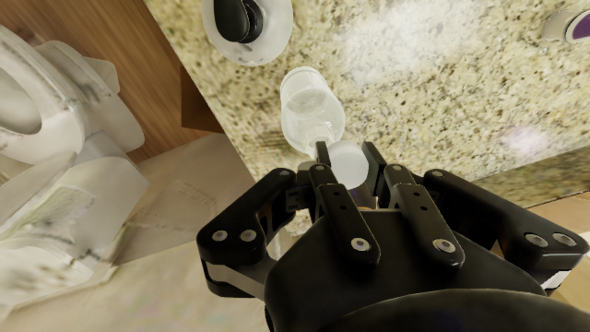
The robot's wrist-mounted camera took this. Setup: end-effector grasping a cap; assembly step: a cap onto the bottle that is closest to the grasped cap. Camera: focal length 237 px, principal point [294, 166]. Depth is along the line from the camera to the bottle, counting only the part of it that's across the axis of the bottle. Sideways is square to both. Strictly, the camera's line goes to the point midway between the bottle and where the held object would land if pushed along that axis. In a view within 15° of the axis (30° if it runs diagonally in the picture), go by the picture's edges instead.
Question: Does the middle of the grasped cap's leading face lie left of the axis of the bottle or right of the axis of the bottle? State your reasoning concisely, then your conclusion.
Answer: Leading end at [342, 159], bottle at [320, 147]
Gap along the axis ≈ 18.9 mm
Pushed straight on, it lands at [336, 146]
Its miss has a component of 15.9 px right
Scale that way ≈ 1.31 px/mm
Offset = 15.9 / 1.31 = 12.1 mm
So: right
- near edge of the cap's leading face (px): [336, 141]
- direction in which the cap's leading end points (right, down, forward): [0.00, -0.48, 0.88]
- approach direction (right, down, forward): [-0.06, -0.55, 0.83]
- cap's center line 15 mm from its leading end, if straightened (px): [347, 171]
